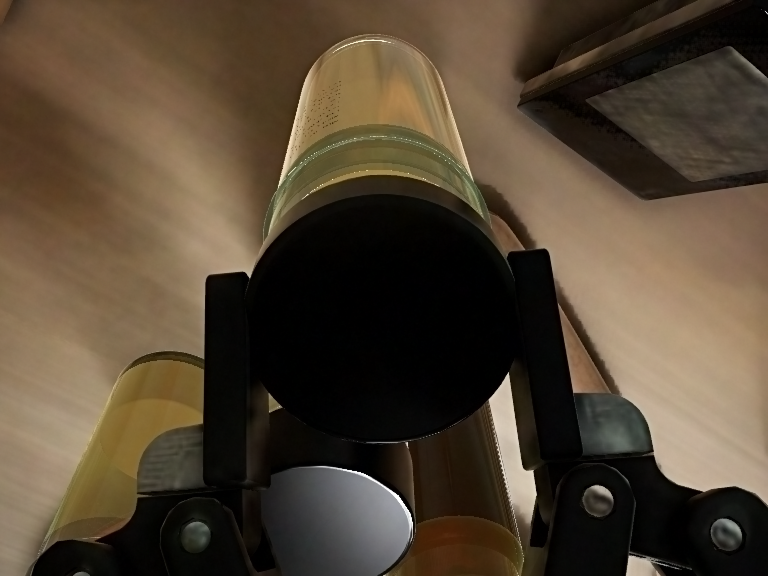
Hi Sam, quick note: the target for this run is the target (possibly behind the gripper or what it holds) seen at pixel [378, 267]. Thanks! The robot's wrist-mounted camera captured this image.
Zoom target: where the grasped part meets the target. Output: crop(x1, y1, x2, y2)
crop(170, 60, 550, 440)
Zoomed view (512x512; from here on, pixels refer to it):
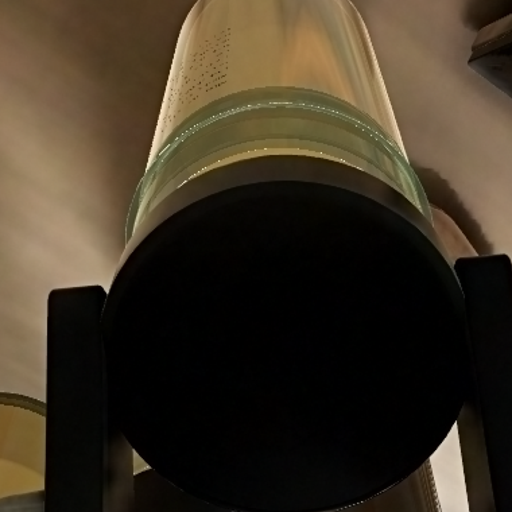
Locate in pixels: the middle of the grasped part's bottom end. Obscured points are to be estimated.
(285, 325)
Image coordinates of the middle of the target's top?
(281, 279)
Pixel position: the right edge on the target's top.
(435, 273)
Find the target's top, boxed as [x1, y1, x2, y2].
[129, 138, 431, 398]
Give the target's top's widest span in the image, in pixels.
304 px
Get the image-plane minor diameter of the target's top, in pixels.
260 px
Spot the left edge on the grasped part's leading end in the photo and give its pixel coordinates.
(110, 331)
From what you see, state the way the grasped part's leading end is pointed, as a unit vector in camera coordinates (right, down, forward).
[-0.01, -0.40, 0.92]
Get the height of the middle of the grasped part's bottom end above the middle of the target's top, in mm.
7.8 mm
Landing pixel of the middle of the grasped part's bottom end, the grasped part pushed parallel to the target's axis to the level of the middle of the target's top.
(284, 297)
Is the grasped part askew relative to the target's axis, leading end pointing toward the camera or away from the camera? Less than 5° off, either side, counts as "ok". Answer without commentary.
Away
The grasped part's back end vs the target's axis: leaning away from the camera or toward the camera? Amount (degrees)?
Toward, 9°
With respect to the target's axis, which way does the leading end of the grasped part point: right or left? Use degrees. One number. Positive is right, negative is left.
1
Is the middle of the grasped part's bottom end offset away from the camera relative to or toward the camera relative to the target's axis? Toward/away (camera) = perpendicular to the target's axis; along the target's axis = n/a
Away
